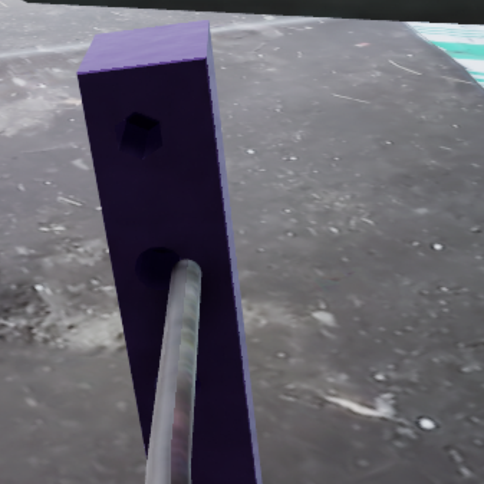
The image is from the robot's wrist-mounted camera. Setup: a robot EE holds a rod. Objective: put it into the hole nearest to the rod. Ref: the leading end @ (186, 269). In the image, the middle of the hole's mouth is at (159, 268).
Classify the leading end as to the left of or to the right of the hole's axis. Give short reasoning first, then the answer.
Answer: Leading end at (186, 269), hole at (159, 268)
Gap along the axis ≈ 0.4 mm
Pushed straight in, it lands at (186, 268)
Its miss has a component of 27.0 px right
Scale that way ≈ 3.99 px/mm
Offset = 27.0 / 3.99 = 6.8 mm
=> right
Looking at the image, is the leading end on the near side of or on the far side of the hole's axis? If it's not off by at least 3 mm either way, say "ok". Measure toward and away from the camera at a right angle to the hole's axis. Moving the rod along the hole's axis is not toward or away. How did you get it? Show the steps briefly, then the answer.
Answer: Leading end at (186, 269), hole at (159, 268)
Gap along the axis ≈ 0.4 mm
Pushed straight in, it lands at (186, 268)
Its miss has a component of 3.3 px to the near side
Scale that way ≈ 3.47 px/mm
Offset = 3.3 / 3.47 = 1.0 mm
=> ok
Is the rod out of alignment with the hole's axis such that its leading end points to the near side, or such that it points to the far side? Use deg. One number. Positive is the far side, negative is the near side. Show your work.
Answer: Leading end at (186, 269)
50 mm back along its center line: (180, 376)
If it were straight, that would be at (177, 390)
The difference has a component of 14.0 px to the near side
At about 4.06 px/mm, that's 14.0 / 4.06 = 3.4 mm
Its rear end leans asin(3.4 / 50) = 4° that way, so its leading end points to the far side
=> 4
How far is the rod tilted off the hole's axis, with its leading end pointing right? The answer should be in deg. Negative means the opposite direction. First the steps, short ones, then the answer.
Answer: Leading end at (186, 269)
50 mm back along its center line: (180, 376)
If it were straight, that would be at (177, 390)
The difference has a component of 1.7 px right
At about 5.0 px/mm, that's 1.7 / 5.0 = 0.3 mm
Its rear end leans asin(0.3 / 50) = 0° that way
=> 0
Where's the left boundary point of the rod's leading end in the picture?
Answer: (172, 267)
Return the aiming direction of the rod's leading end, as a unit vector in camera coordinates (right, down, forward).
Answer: [0.10, -0.38, 0.92]
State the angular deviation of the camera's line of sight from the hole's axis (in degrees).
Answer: 30
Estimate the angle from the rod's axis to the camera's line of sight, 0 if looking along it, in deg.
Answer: 26
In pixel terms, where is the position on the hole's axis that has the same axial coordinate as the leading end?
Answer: (159, 269)
